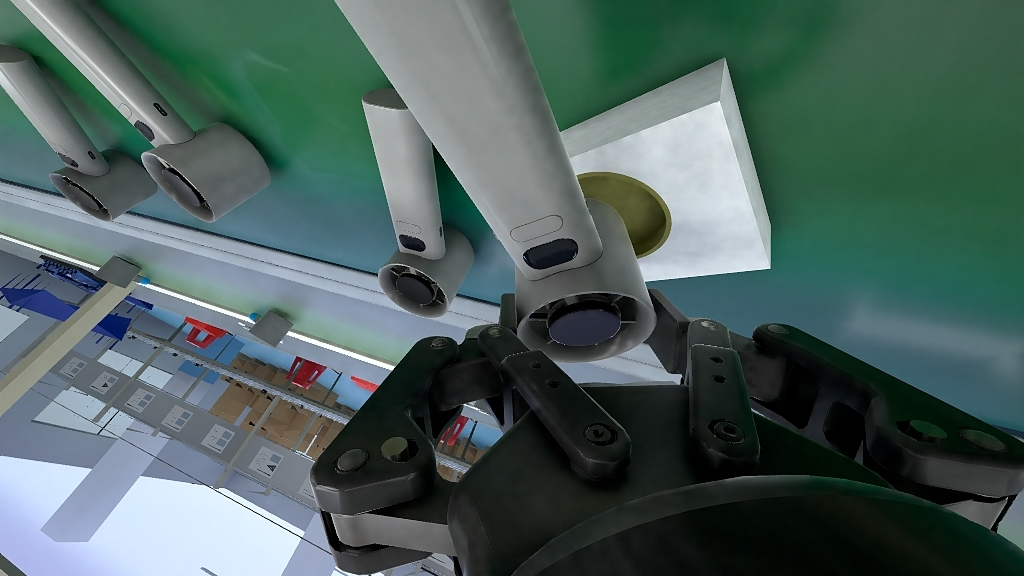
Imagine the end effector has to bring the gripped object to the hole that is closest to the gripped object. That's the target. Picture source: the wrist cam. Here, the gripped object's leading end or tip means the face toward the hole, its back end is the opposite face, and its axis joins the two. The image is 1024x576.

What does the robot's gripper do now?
Tilt the gripped object's back end 21° to the left and 7° away from the viewer, pivoting on its leading end. Shift the gripped object 14 mm to the right and 4 mm toward the viewer. Then guide it straight in.

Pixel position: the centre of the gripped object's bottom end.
[569, 239]

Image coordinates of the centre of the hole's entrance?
[605, 221]

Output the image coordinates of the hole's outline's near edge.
[622, 178]

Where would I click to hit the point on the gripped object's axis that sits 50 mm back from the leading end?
[583, 324]

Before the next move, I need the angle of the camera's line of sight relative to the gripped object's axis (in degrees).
46°

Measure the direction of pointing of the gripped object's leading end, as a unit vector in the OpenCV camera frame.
[-0.03, -0.79, 0.61]

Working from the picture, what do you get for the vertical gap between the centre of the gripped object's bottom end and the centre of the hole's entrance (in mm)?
15 mm
